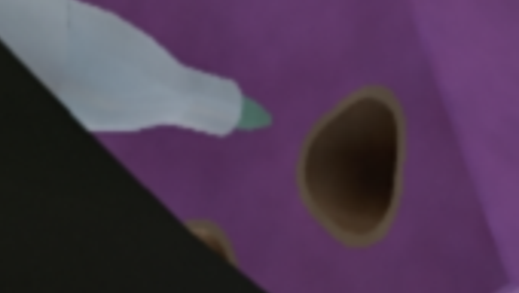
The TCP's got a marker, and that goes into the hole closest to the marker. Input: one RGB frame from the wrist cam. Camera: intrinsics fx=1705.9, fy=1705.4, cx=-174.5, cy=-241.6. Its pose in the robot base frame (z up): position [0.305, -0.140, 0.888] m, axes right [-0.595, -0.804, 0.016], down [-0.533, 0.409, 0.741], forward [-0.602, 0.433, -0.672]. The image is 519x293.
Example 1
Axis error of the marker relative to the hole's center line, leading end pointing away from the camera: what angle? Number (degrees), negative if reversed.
0
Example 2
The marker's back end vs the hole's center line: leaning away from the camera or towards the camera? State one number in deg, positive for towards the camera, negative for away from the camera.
0
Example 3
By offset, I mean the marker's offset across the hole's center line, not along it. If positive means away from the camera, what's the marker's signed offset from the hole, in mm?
-3.7 mm
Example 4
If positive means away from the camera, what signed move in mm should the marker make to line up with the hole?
+3.7 mm
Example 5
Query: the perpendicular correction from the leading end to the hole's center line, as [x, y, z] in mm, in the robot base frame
[-1.8, 3.7, -0.7]
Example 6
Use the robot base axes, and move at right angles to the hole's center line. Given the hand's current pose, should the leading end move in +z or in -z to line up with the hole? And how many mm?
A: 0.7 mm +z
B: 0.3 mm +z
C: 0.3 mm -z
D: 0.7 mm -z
D
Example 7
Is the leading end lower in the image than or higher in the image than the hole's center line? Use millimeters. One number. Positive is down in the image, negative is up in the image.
-1.9
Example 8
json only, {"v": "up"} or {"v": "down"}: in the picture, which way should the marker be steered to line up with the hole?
{"v": "down"}
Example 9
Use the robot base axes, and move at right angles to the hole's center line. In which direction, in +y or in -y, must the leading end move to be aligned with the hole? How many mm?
3.7 mm +y
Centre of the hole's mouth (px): (353, 165)
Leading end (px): (268, 120)
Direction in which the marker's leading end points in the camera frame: [0.89, 0.30, 0.35]
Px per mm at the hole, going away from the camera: 7.2
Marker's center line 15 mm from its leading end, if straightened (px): (133, 81)
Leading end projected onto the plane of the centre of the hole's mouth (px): (383, 153)
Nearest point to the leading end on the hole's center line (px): (239, 133)
